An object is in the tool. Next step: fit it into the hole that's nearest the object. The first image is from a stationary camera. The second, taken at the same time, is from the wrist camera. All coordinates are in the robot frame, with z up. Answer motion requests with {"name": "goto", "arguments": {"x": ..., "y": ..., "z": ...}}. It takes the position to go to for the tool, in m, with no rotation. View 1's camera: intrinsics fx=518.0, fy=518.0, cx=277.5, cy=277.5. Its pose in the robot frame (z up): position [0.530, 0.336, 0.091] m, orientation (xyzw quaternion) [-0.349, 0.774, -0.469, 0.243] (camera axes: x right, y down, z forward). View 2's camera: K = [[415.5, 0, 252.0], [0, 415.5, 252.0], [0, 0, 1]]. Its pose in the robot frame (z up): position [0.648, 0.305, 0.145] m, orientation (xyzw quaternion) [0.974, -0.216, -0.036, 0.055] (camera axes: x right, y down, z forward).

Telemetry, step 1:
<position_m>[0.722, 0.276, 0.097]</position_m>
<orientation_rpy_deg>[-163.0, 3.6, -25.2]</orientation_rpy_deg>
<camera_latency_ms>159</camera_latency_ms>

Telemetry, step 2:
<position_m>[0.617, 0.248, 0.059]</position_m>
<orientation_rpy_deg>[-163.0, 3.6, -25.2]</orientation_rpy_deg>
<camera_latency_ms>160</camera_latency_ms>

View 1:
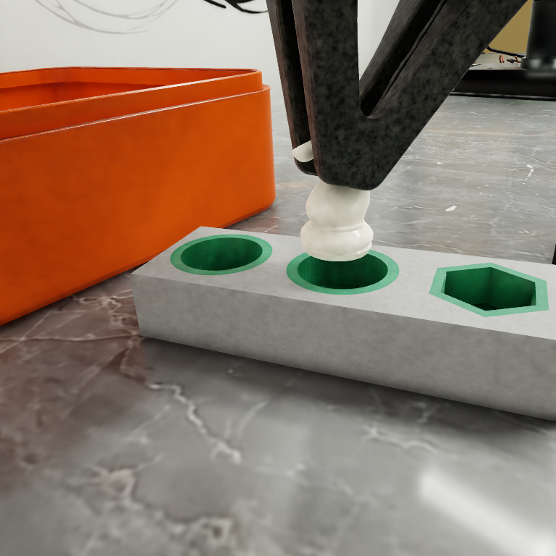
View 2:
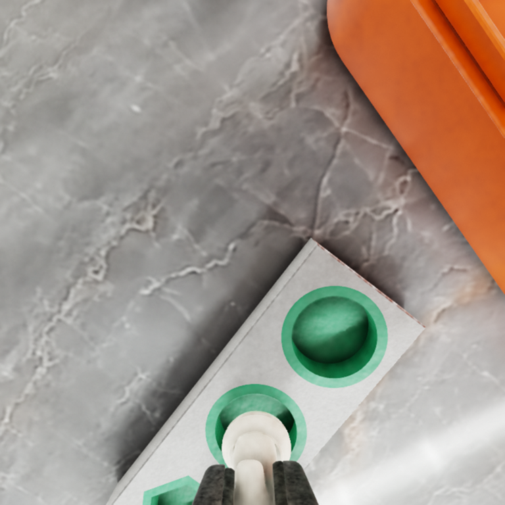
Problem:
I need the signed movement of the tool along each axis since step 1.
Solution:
[-0.105, -0.028, -0.038]
